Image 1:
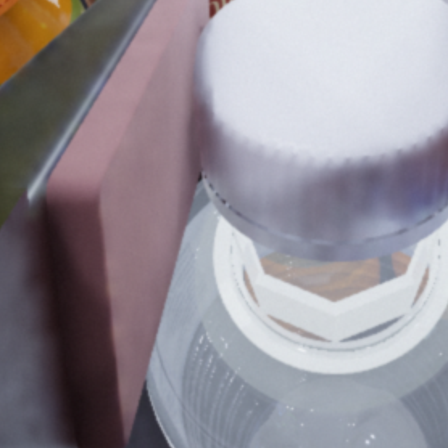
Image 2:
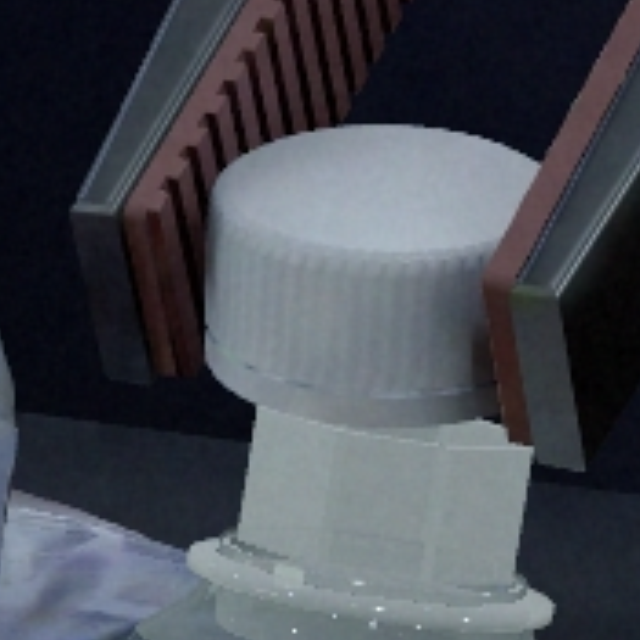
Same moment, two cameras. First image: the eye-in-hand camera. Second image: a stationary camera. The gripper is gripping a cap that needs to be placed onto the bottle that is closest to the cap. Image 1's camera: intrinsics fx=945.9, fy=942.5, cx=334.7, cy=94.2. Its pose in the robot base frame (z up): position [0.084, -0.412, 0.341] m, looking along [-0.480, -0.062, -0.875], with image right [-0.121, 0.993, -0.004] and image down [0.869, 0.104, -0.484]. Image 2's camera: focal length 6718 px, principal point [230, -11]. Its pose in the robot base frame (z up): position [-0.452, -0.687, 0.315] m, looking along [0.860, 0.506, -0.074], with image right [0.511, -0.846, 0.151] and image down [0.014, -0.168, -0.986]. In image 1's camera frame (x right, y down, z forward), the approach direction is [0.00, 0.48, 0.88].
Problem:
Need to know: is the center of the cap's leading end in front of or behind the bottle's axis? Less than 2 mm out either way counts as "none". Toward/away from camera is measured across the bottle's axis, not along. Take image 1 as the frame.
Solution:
Behind
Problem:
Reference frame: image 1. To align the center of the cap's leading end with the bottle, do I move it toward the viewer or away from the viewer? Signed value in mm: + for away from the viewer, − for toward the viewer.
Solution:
-4.2
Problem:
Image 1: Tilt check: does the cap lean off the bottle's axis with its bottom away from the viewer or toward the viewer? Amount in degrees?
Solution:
18° toward
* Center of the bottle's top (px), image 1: [335, 208]
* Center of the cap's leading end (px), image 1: [336, 152]
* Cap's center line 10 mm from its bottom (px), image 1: [336, 86]
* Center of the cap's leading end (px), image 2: [385, 353]
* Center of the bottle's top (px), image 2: [395, 421]
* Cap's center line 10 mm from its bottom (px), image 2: [387, 243]
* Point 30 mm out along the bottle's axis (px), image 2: [450, 71]
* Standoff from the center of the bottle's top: 6.0 mm
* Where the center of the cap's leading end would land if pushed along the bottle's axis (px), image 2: [374, 423]
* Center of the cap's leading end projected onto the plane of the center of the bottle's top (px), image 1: [336, 174]
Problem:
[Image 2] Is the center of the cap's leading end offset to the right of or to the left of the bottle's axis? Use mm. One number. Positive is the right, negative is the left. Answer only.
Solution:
-1.7
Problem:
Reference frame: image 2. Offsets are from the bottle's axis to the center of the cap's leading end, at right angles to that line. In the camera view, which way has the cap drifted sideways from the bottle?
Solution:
To the left
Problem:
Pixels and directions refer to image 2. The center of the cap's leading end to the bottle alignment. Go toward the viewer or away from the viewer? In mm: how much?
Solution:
3.9 mm away
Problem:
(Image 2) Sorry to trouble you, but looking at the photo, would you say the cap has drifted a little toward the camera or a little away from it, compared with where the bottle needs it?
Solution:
toward
